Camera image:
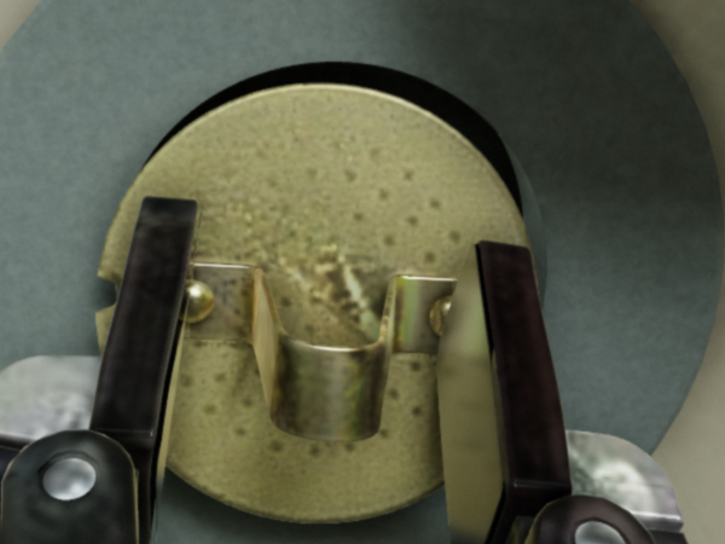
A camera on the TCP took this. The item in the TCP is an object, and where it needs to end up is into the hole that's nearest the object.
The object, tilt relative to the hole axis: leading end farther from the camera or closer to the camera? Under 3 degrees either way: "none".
Farther

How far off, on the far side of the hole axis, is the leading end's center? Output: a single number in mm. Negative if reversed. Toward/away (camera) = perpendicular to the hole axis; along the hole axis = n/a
1.3

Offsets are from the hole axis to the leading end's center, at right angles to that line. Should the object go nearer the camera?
Yes

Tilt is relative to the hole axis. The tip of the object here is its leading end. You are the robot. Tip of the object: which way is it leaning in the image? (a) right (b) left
b

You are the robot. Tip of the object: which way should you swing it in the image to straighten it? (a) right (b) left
a
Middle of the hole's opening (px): (332, 277)
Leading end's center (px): (318, 303)
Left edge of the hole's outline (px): (115, 299)
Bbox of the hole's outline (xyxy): [114, 61, 547, 472]
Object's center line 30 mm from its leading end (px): (338, 367)
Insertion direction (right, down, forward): [0.00, -0.25, 0.97]
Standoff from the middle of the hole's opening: 5.6 mm
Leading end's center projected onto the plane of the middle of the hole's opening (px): (317, 288)
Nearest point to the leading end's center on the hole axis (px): (334, 292)
